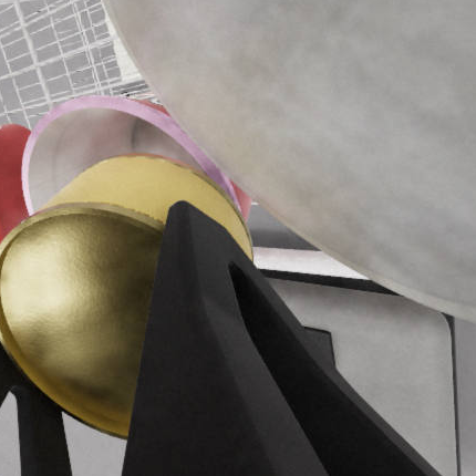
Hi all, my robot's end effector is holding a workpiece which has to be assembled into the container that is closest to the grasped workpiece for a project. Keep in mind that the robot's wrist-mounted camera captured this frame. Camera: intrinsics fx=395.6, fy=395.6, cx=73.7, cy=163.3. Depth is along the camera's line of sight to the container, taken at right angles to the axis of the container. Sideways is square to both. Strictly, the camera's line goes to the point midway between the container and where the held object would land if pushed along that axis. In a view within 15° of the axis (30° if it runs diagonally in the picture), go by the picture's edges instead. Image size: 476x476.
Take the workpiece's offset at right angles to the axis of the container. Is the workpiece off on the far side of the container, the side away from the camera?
No
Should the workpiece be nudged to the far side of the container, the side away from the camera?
Yes
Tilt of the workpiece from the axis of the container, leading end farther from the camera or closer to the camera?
Farther
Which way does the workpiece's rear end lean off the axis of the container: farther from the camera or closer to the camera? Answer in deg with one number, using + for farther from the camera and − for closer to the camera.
-14
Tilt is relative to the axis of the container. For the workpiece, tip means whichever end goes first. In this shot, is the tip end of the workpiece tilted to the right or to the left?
It's tilted to the left.
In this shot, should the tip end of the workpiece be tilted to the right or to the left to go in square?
It should be tilted to the right.
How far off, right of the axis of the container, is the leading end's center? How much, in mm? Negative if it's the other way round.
13.9
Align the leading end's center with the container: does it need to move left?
Yes
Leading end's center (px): (145, 247)
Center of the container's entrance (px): (114, 219)
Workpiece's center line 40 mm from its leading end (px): (101, 333)
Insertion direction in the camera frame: [0.60, -0.39, 0.70]
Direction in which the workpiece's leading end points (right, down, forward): [0.40, -0.31, 0.86]
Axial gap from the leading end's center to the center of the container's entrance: 13.8 mm
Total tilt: 15°
